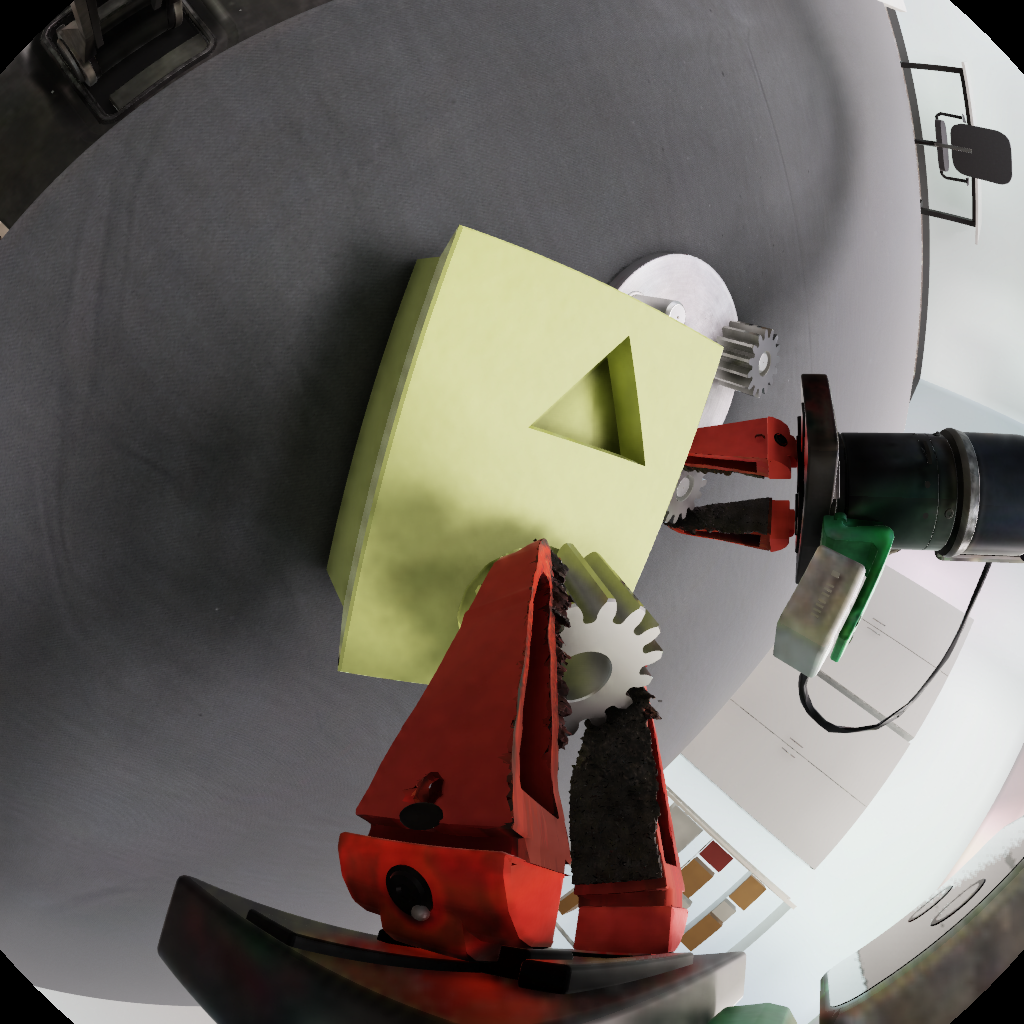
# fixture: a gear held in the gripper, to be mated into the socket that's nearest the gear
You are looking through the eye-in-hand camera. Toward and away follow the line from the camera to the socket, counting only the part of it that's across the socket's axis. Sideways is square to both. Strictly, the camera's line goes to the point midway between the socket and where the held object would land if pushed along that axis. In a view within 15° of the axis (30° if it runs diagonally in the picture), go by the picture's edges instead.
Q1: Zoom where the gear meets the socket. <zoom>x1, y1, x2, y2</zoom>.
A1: <zoom>340, 400, 640, 700</zoom>
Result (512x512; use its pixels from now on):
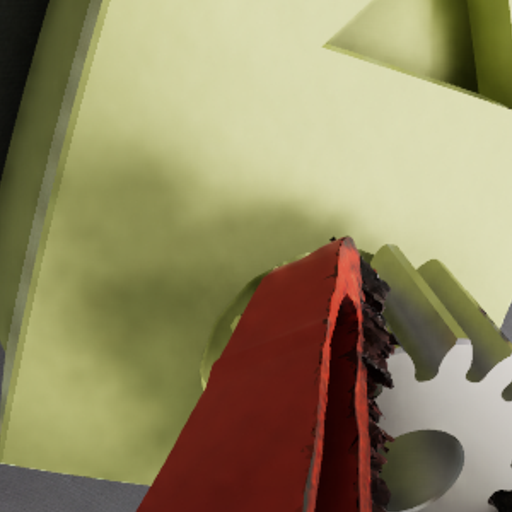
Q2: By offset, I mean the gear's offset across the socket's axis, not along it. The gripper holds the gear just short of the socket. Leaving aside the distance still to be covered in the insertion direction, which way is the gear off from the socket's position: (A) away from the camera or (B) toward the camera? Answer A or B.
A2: B
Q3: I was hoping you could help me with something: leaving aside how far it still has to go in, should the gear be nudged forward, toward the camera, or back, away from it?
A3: back
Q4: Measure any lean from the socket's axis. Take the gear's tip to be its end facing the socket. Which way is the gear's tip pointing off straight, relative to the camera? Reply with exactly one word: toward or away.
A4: toward
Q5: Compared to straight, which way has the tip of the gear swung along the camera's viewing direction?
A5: Toward the camera
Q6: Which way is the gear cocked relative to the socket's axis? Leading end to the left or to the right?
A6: Right
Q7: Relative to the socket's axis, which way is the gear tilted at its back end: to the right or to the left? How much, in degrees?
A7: Left, 3°
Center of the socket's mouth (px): (324, 363)
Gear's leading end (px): (350, 364)
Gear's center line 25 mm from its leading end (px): (408, 473)
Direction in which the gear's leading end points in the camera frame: [-0.25, -0.40, 0.88]
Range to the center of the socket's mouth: 13.8 cm
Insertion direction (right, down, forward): [-0.27, -0.32, 0.91]
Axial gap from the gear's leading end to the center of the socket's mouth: 13.5 mm
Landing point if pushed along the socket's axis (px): (324, 324)
